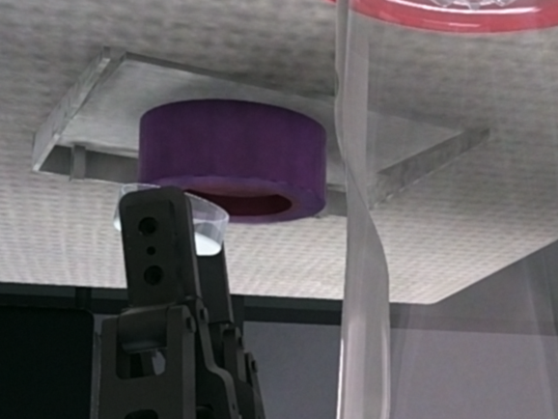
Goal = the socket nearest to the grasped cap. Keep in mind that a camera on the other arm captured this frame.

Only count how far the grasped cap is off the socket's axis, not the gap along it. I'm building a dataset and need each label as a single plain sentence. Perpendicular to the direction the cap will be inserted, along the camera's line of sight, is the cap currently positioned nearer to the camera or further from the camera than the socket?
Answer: It is positioned nearer to the camera.

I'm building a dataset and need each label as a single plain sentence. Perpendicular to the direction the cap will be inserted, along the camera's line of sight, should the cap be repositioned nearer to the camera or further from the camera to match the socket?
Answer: It should be repositioned further from the camera.

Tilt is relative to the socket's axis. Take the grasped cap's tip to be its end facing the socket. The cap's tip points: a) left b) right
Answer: b

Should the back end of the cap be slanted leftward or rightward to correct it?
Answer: It should be slanted rightward.

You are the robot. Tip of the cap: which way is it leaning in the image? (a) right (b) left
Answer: a

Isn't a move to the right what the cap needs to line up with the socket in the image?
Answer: Yes
